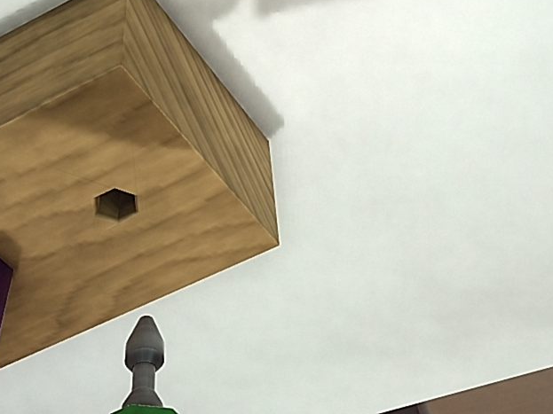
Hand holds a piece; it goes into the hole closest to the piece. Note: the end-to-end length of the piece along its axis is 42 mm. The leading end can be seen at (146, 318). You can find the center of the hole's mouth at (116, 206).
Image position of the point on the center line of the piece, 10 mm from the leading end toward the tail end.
(143, 389)
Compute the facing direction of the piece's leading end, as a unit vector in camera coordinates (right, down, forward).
[-0.10, -0.50, 0.86]
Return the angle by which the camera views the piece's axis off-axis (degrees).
49°
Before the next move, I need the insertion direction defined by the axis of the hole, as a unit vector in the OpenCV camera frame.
[-0.09, -0.56, 0.82]
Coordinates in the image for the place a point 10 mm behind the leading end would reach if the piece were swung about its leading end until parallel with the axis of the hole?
(143, 393)
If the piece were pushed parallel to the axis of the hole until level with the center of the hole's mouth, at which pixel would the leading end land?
(152, 165)
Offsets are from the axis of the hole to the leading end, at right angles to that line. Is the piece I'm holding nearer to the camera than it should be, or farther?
It's nearer than it should be.
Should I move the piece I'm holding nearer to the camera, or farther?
I should move it farther.
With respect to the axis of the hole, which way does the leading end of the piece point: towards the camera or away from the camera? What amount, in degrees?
Away, 5°
